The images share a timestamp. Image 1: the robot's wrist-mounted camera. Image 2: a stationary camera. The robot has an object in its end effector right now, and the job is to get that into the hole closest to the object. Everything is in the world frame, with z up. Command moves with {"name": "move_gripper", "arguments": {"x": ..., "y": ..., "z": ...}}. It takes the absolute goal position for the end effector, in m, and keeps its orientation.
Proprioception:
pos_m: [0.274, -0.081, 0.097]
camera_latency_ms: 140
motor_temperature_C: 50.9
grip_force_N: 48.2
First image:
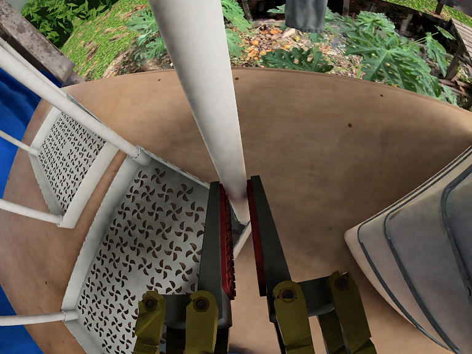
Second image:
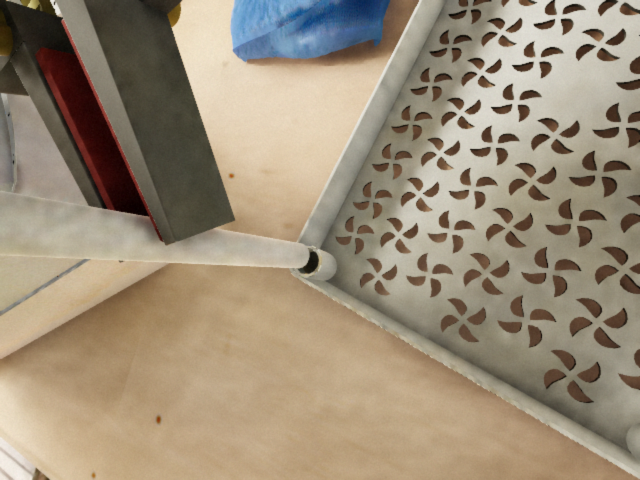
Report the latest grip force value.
48.2 N
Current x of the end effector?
0.274
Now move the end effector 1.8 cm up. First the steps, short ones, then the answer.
Now at [0.274, -0.081, 0.097]
Move by [0.000, 0.000, 0.018]
x: 0.274 + 0.000 = 0.274
y: -0.081 + 0.000 = -0.081
z: 0.097 + 0.018 = 0.115
Answer: {"name": "move_gripper", "arguments": {"x": 0.274, "y": -0.081, "z": 0.115}}
